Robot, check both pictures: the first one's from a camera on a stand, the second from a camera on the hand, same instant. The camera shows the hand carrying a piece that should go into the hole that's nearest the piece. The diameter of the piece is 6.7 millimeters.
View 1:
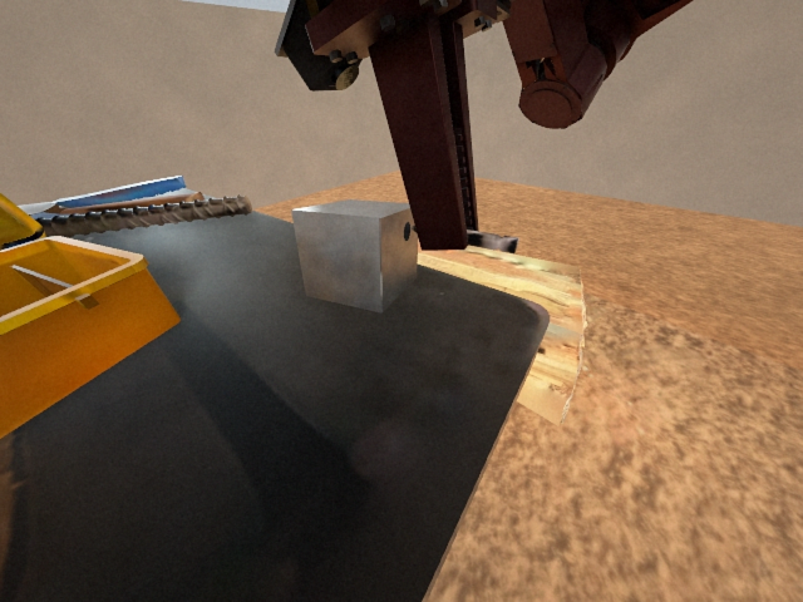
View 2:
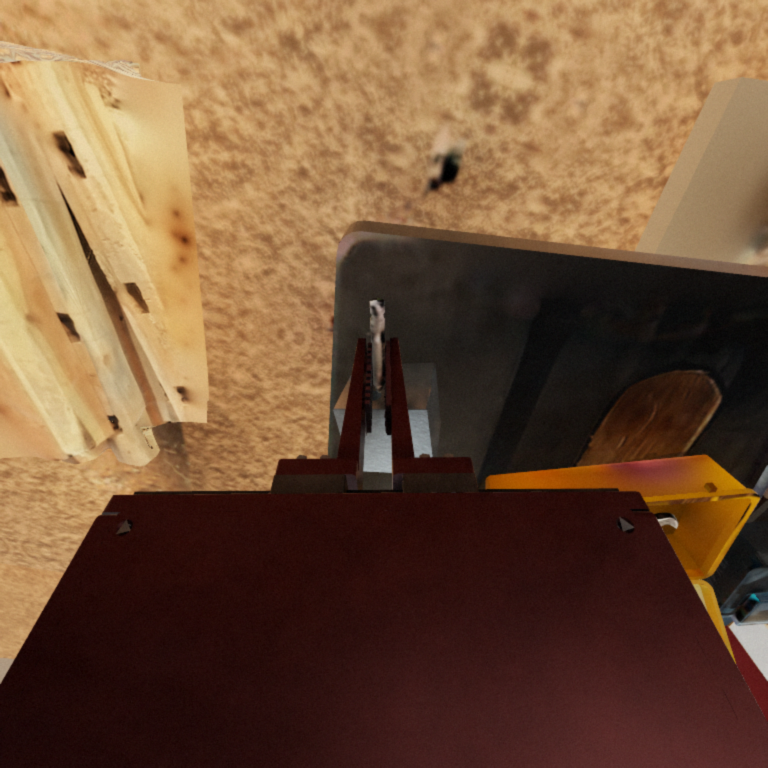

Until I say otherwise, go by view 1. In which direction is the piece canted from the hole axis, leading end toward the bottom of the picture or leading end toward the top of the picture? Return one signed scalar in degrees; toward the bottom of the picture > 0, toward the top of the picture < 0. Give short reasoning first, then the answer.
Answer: Leading end at (412, 227)
50 mm back along its center line: (514, 245)
If it were straight, that would be at (516, 238)
The difference has a component of 7.3 px toward the bottom of the picture
At about 2.37 px/mm, that's 7.3 / 2.37 = 3.1 mm
Its tail end leans asin(3.1 / 50) = 4° that way, so its leading end points toward the top of the picture
=> -4
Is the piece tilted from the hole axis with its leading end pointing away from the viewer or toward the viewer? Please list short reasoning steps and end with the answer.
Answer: If it were straight, the piece would be seen about 70° from end-on
It's seen about 63° from end-on
Its tail end leans 70 - 63 = 7° toward the viewer, so its leading end points away from the viewer
=> away
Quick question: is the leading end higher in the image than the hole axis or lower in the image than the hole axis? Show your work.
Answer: Leading end at (412, 227), hole at (407, 231)
Gap along the axis ≈ 4.9 mm
Pushed straight in, it lands at (403, 227)
Its miss has a component of 4.2 px toward the top of the picture
Scale that way ≈ 1.95 px/mm
Offset = 4.2 / 1.95 = 2.2 mm
=> higher
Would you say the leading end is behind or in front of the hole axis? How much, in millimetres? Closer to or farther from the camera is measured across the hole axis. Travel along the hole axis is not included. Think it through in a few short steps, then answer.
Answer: View 1: leading end at (412, 227), hole at (407, 231)
View 2: leading end at (379, 392), hole at (372, 395)
Let g be the gap along the axis, d the offset away from view 1's camera, and s the offset downward in view 1
s ≈ -2.2 mm
In view 1 it looks 2.4 mm out along the axis: 0.94 g + 0.35 d = 2.4
In view 2 it looks 4.1 mm across the axis (right is positive): -0.84 d + 0.55 s = 4.1
Solving: g = 4.9 mm, d = -6.3 mm
=> 6.3 mm in front
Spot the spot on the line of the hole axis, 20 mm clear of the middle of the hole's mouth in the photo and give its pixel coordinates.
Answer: (443, 235)
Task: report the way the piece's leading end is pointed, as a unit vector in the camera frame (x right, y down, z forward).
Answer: [-0.86, -0.27, 0.43]
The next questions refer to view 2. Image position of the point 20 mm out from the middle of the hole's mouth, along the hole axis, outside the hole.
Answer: (365, 365)
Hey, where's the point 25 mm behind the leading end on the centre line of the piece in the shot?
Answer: (378, 350)
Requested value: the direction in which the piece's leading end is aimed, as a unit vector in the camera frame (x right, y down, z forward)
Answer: [0.01, 0.84, 0.54]
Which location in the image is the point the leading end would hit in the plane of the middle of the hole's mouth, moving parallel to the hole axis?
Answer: (380, 399)
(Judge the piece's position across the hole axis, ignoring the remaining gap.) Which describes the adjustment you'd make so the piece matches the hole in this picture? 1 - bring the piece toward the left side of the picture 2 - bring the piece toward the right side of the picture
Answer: 1
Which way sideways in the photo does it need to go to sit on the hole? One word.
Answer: left
